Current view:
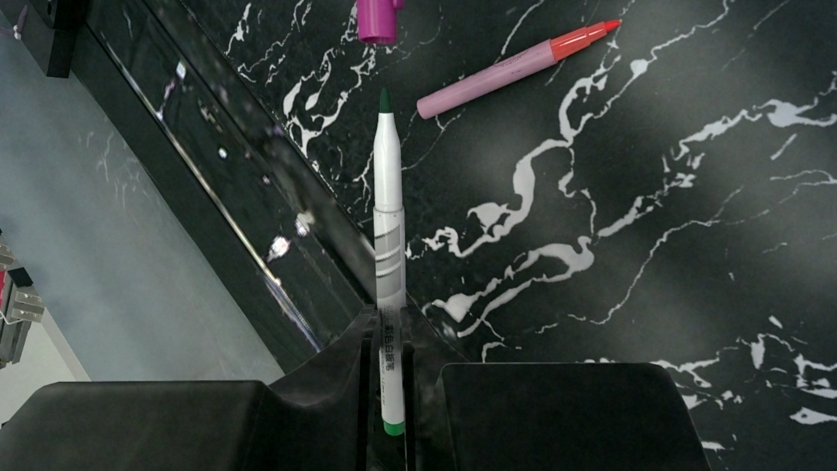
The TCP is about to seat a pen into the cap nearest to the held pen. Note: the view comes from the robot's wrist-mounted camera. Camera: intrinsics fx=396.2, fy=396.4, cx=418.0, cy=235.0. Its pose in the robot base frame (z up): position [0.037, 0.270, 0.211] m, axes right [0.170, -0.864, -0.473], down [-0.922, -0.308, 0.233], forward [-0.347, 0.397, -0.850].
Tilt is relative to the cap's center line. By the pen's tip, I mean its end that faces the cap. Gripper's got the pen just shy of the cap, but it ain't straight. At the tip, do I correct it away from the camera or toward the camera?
Away
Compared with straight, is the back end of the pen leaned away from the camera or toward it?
Away from the camera
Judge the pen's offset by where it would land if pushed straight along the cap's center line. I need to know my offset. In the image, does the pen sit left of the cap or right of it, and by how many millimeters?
Right of it, 1.7 mm
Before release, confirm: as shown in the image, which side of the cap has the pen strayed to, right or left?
Right
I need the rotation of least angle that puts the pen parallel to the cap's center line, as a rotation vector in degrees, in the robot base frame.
[-2, 7, 5]
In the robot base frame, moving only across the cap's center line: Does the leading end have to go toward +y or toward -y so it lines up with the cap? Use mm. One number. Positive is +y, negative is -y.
3.6
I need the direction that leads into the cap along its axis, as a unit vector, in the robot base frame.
[0.98, 0.20, 0.01]
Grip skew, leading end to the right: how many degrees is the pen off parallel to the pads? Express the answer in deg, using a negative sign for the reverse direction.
0
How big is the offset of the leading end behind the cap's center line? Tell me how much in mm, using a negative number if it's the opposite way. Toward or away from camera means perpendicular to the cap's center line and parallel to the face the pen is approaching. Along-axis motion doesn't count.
-4.1
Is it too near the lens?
Yes
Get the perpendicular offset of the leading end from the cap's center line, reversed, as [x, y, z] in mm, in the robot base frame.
[-0.7, 3.6, -2.5]
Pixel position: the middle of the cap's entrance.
(377, 40)
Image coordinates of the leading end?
(385, 87)
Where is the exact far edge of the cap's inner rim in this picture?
(378, 43)
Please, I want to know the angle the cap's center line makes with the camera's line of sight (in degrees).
80°
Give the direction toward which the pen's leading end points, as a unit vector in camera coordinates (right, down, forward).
[0.00, -0.91, -0.42]
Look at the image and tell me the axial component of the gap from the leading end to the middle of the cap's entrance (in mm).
12.9 mm
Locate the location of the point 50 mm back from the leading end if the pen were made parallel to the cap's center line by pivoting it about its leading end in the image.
(390, 255)
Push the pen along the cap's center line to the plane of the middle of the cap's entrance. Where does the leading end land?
(383, 37)
